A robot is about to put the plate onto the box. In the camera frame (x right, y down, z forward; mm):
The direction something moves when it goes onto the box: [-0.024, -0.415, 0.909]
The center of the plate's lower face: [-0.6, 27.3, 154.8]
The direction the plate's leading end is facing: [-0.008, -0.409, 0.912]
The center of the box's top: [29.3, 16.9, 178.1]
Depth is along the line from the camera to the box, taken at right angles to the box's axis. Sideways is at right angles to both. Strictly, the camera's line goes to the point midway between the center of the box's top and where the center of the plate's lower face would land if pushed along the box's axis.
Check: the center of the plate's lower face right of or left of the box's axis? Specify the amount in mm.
29.8 mm left

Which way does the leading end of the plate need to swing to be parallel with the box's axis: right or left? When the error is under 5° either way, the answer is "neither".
neither

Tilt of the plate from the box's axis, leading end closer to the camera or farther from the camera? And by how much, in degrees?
1° farther

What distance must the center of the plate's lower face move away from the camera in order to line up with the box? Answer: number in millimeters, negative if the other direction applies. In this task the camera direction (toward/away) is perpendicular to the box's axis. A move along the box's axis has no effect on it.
6.2
